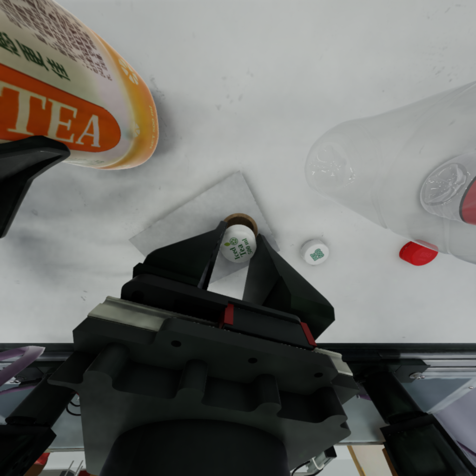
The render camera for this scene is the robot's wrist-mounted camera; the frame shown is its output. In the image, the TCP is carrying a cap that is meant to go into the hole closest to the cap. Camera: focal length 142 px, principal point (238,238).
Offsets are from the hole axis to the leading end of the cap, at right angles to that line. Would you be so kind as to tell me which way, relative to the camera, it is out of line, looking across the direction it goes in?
Away from the camera

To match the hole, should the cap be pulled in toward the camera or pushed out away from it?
Pulled in
